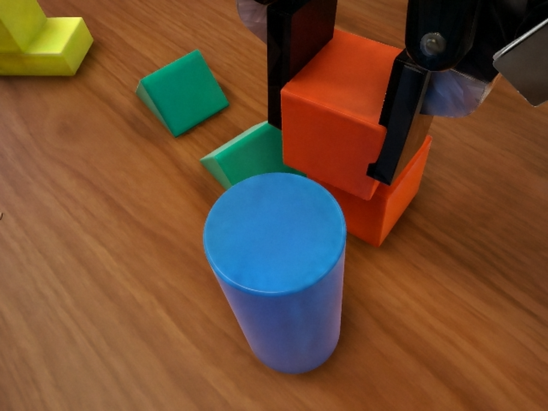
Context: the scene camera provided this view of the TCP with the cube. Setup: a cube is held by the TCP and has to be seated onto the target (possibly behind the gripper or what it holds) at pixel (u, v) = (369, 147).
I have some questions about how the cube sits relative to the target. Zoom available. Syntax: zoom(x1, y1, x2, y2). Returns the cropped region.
zoom(170, 0, 480, 310)
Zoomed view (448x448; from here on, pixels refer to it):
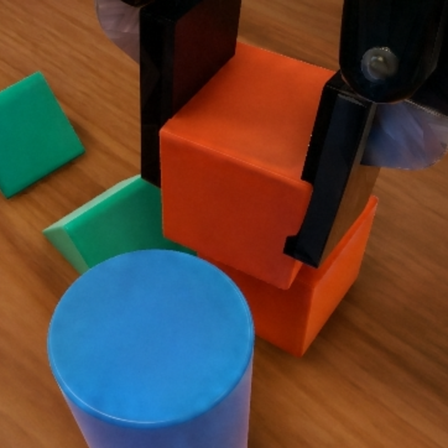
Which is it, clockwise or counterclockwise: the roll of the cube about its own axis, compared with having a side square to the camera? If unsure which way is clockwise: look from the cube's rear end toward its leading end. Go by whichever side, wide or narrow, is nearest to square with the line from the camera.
clockwise
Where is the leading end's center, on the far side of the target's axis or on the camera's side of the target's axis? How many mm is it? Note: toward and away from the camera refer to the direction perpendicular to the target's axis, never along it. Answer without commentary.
3.4 mm to the camera's side
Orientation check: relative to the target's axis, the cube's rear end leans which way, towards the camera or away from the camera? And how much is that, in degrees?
0°
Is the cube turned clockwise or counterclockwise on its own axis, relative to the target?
counterclockwise
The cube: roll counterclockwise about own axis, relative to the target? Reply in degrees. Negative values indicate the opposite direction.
6
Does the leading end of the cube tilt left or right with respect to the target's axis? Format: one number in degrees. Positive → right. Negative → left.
-4
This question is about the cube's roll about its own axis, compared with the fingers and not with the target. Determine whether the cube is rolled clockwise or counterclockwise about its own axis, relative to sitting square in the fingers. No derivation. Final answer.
counterclockwise
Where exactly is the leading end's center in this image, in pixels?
(253,215)
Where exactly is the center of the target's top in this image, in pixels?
(287,212)
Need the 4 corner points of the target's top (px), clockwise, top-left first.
(265,147), (381,196), (313,290), (193,229)
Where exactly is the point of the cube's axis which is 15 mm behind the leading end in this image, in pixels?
(261,165)
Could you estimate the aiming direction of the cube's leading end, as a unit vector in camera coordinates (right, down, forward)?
[0.04, 0.55, 0.84]
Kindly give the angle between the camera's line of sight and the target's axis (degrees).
41
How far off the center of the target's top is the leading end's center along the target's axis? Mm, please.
2.3 mm
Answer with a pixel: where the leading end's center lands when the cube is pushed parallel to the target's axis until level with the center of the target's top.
(253,222)
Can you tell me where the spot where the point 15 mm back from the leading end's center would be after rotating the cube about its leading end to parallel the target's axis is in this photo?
(256,165)
